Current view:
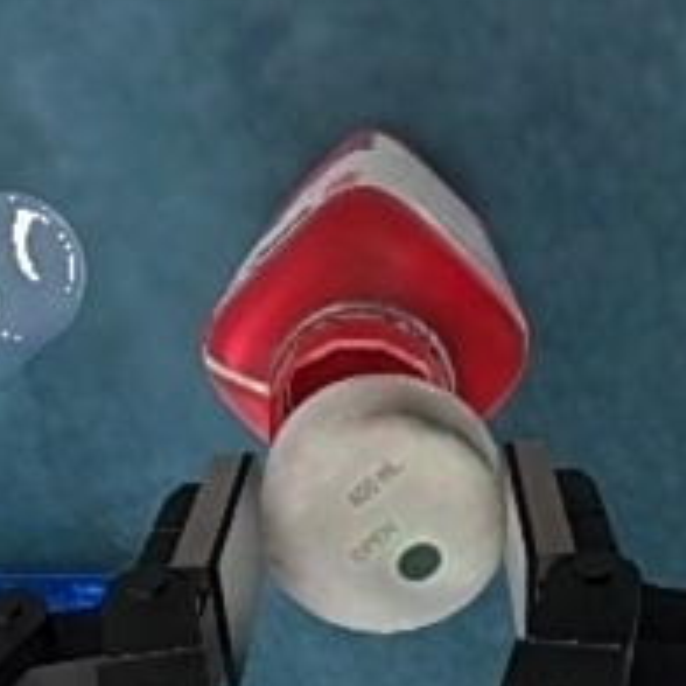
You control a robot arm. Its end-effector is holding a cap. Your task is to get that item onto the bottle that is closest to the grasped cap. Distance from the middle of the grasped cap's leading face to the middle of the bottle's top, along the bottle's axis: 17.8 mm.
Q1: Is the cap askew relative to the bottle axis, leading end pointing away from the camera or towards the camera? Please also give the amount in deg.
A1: 0 deg
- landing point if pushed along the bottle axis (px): (384, 442)
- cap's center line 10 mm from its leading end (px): (382, 509)
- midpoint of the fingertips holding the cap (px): (381, 514)
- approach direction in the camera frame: [0.01, -0.23, 0.97]
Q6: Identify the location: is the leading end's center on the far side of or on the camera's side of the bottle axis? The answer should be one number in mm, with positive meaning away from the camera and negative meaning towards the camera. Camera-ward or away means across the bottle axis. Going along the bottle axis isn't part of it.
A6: 3.1
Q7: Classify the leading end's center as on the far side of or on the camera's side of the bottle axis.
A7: far side
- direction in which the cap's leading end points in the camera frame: [0.03, -0.23, 0.97]
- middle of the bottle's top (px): (358, 426)
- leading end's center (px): (384, 483)
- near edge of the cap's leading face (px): (389, 373)
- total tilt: 1 deg
